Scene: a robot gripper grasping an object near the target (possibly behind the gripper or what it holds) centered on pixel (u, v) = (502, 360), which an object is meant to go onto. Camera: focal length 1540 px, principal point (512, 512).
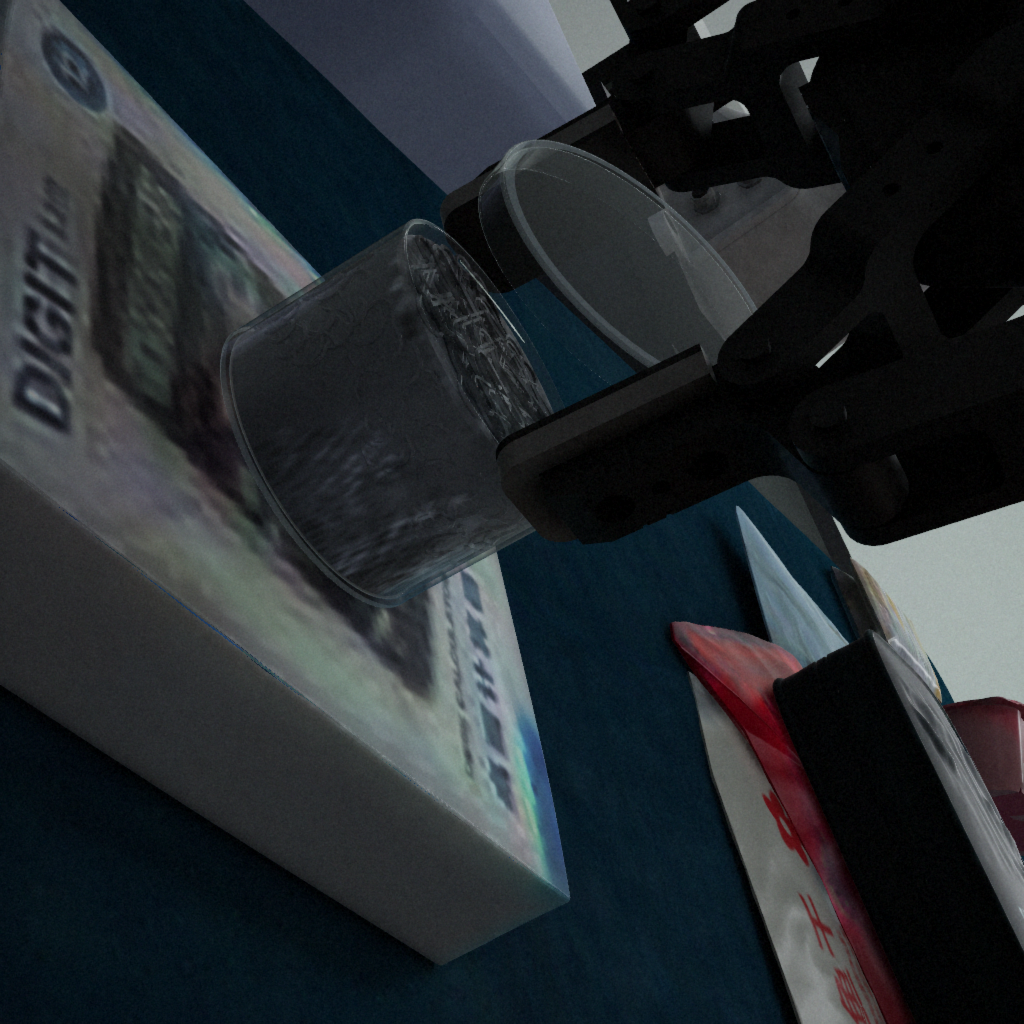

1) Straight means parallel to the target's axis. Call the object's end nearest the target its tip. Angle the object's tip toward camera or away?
toward
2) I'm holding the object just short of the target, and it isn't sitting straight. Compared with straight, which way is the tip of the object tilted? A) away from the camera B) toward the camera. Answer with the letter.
A
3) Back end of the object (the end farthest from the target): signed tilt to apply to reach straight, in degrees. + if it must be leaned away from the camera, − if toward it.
15°
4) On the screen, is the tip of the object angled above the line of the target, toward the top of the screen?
No
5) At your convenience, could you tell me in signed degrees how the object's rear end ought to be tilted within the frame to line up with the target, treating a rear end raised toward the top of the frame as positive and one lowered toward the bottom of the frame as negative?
-16°
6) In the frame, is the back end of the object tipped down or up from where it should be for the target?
up
